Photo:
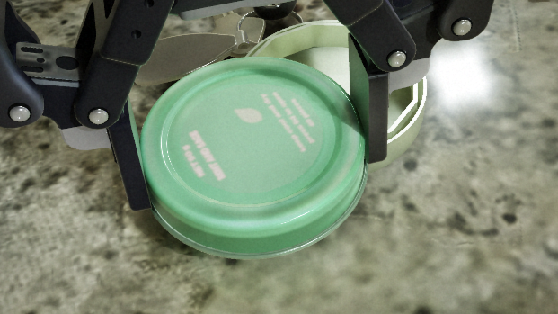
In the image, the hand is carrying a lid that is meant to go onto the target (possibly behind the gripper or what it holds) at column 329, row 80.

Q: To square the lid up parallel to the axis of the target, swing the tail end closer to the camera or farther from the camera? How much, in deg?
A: 1° farther

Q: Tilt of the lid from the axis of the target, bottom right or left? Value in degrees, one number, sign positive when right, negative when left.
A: -1

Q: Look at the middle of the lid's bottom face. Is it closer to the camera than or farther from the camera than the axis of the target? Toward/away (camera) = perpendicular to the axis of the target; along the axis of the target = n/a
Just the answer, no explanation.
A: Closer

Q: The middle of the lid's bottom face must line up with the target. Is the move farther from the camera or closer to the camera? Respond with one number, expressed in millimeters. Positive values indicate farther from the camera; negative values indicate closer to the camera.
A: 35.7

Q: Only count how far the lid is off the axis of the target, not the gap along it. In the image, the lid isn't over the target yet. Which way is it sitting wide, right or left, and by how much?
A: Left, 26.9 mm

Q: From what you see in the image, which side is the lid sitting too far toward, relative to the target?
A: The left
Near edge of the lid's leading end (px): (257, 260)
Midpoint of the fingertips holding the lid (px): (256, 178)
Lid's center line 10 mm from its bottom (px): (252, 142)
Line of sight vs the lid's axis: 39°
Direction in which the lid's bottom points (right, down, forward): [0.05, 0.63, 0.77]
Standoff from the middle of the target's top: 1.4 mm
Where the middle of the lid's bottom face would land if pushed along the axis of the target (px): (254, 165)
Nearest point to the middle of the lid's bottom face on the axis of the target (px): (328, 77)
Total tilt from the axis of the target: 1°
